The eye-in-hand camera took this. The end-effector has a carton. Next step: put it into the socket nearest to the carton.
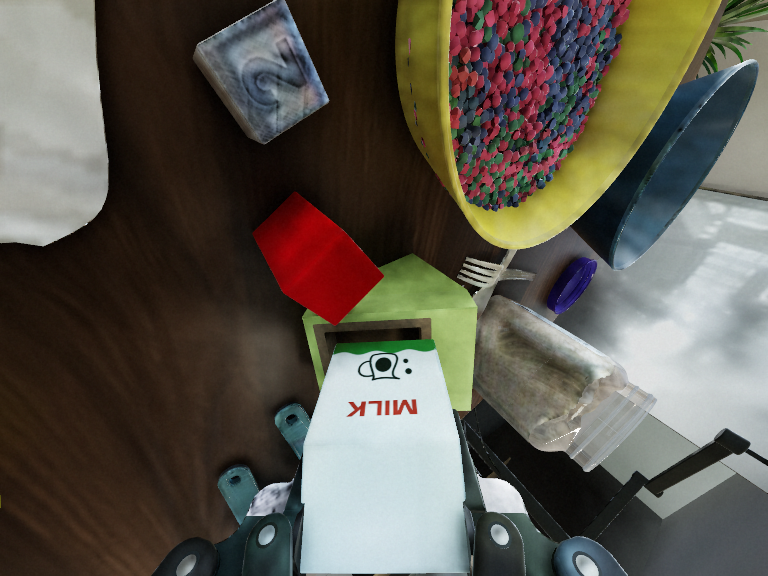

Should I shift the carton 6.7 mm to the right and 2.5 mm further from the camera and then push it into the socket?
Not yet. That move goes the wrong way. Shift the carton 6.7 mm to the left and 2.5 mm further from the camera. Then slide it straight in.
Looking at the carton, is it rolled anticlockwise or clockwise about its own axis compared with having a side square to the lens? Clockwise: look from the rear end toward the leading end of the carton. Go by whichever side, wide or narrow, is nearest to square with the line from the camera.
anticlockwise
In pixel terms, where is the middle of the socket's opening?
(376, 368)
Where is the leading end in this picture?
(388, 378)
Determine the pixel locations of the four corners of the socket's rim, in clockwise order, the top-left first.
(324, 332), (421, 327), (423, 401), (339, 404)
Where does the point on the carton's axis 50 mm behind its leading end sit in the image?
(385, 475)
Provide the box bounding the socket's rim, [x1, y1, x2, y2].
[324, 327, 423, 404]
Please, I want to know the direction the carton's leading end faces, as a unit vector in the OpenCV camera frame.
[0.03, -0.43, 0.90]
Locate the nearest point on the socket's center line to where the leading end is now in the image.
(375, 380)
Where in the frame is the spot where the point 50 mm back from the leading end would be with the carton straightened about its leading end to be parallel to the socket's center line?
(385, 473)
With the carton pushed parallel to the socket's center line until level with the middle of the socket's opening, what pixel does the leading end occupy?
(388, 365)
